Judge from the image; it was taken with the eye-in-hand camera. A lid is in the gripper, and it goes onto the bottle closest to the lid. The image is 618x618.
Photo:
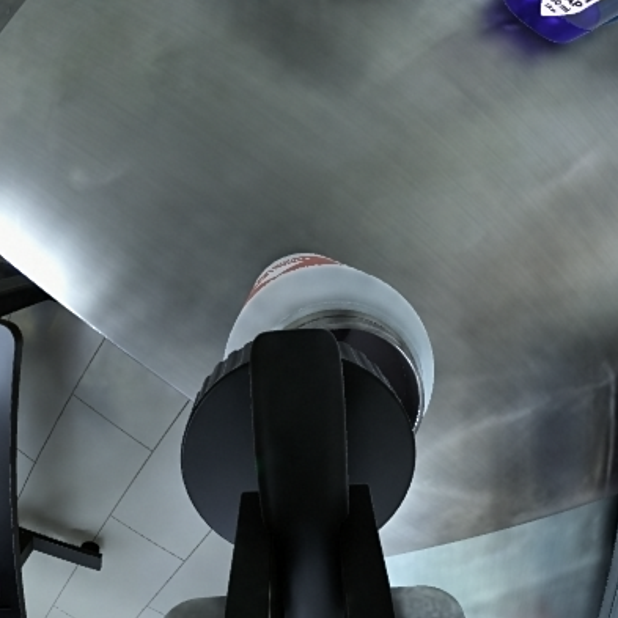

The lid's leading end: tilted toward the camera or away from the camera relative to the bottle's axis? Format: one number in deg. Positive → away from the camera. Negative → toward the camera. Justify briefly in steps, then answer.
If it were straight, the lid would be seen about 25° from end-on
It's seen about 25° from end-on
Its rear end leans 25 - 25 = 0°
So: 0
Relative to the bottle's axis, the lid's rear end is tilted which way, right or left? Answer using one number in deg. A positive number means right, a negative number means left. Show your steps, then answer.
Leading end at (296, 436)
50 mm back along its center line: (304, 529)
If it were straight, that would be at (305, 527)
The difference has a component of 1.1 px left
At about 4.42 px/mm, that's 1.1 / 4.42 = 0.2 mm
Its rear end leans asin(0.2 / 50) = 0° that way
So: 0
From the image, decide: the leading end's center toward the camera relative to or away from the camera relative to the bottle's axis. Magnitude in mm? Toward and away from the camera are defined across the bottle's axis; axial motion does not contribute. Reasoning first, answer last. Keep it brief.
Leading end at (296, 436), bottle at (342, 408)
Gap along the axis ≈ 10.9 mm
Pushed straight on, it lands at (294, 423)
Its miss has a component of 4.2 px away from the camera
Scale that way ≈ 2.69 px/mm
Offset = 4.2 / 2.69 = 1.6 mm
So: Away, 1.6 mm
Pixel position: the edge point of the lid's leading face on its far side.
(317, 520)
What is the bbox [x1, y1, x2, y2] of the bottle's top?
[255, 323, 425, 482]
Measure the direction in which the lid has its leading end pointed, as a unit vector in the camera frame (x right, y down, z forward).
[-0.09, -0.31, 0.95]
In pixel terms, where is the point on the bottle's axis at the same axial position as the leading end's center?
(346, 420)
